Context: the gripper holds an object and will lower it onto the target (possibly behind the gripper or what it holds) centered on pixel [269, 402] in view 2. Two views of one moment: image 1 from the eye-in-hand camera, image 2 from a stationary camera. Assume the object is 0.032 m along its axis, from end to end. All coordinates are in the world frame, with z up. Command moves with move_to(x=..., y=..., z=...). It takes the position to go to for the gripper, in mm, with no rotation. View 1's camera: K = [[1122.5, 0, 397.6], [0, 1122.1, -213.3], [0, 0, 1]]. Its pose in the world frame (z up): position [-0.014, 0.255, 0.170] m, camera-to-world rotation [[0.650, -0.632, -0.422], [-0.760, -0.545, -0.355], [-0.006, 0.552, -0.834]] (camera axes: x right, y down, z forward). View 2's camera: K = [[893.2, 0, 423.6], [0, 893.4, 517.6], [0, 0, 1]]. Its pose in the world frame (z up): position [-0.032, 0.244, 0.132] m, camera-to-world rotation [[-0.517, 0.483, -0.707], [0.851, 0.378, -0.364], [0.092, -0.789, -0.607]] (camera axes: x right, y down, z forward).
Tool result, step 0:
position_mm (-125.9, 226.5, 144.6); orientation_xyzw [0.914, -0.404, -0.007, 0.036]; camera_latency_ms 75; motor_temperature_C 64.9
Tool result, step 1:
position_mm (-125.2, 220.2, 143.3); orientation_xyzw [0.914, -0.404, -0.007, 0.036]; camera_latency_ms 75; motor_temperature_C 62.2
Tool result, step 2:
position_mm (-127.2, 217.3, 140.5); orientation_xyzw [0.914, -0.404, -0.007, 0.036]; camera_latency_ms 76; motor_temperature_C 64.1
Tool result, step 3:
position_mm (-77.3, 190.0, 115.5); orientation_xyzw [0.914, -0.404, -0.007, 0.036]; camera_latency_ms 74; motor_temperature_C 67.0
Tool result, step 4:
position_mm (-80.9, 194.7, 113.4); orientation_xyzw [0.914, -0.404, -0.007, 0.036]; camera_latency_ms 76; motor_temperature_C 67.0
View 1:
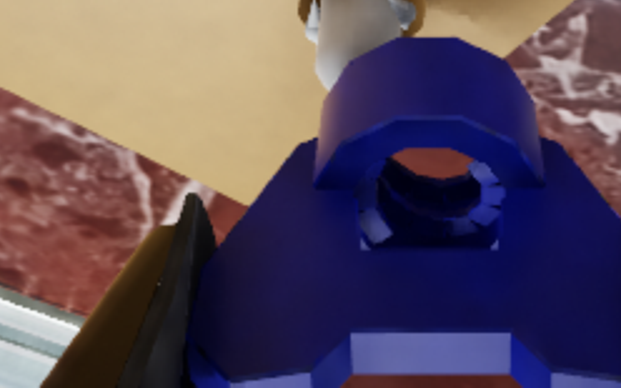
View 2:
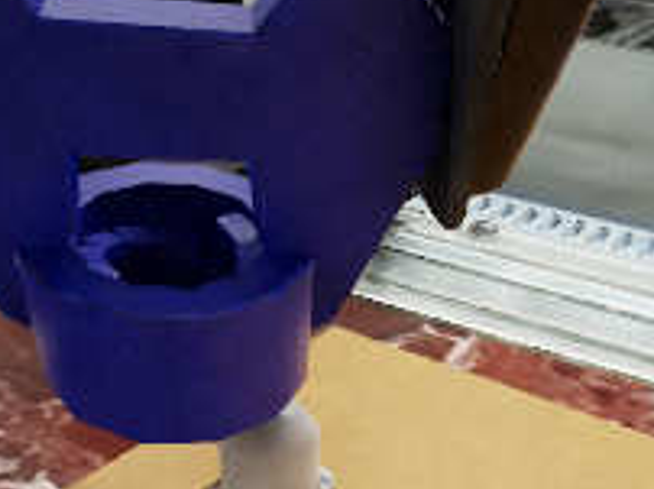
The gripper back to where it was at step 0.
move_to(x=-125.9, y=226.5, z=144.6)
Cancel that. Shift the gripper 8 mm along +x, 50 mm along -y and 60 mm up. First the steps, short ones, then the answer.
Now at (-80.9, 194.7, 113.4)
Move by (8.0, -50.0, 60.0)
x: -80.9 + 8.0 = -72.9
y: 194.7 - 50.0 = 144.7
z: 113.4 + 60.0 = 173.4
Answer: move_to(x=-72.9, y=144.7, z=173.4)
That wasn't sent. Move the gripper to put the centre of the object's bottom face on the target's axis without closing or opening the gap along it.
move_to(x=-85.6, y=200.4, z=113.4)
